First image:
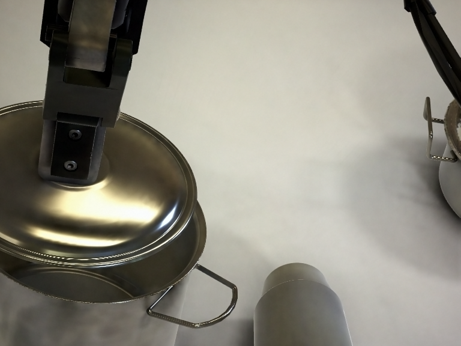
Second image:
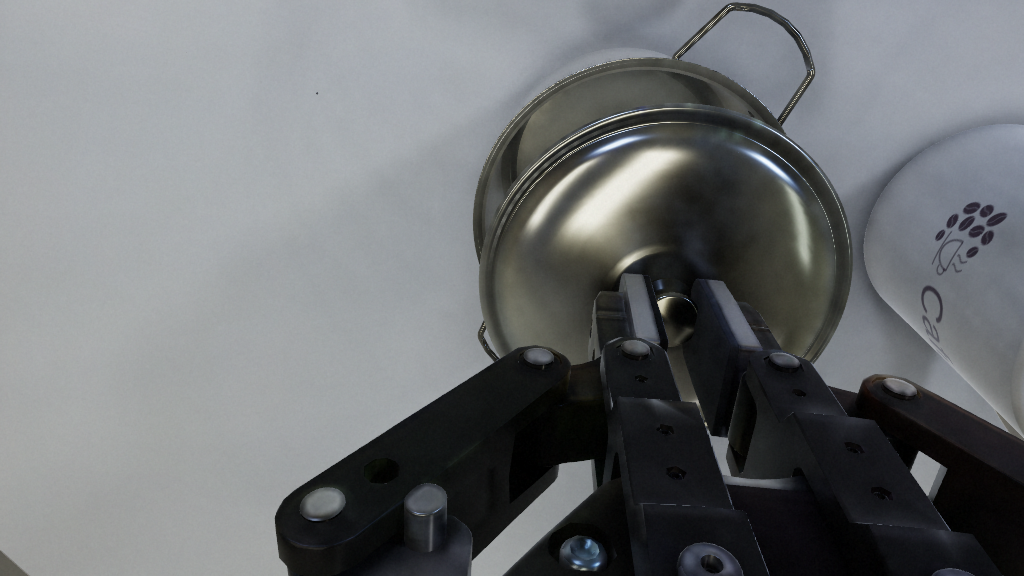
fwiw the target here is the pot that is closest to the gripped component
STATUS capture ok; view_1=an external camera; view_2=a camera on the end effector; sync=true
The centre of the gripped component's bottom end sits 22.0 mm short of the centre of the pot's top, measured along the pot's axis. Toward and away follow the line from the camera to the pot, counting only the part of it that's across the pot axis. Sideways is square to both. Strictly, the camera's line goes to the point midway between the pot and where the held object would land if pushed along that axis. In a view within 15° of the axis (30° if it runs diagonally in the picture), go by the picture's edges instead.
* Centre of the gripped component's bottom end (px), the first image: [70, 180]
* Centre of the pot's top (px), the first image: [86, 216]
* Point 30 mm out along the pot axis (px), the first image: [96, 157]
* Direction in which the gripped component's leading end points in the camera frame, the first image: [-0.18, 0.76, 0.62]
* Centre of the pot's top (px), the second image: [634, 229]
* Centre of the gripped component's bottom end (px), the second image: [660, 289]
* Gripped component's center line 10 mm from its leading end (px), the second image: [665, 306]
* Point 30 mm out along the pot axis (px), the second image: [647, 270]
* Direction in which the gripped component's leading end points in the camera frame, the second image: [0.07, -0.43, 0.90]
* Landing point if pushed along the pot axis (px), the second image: [649, 258]
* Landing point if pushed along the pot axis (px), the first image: [63, 222]
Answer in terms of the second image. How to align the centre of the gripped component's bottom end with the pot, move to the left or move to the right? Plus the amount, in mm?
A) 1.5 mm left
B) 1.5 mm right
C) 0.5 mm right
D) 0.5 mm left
A
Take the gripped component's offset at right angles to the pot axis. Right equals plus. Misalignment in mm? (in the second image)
1.5 mm
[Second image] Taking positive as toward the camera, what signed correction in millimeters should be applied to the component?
+10.1 mm
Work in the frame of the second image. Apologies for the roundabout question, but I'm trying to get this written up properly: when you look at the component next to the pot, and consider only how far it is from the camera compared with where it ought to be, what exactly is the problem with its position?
It's too far from the camera
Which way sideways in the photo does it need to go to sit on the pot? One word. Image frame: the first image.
right
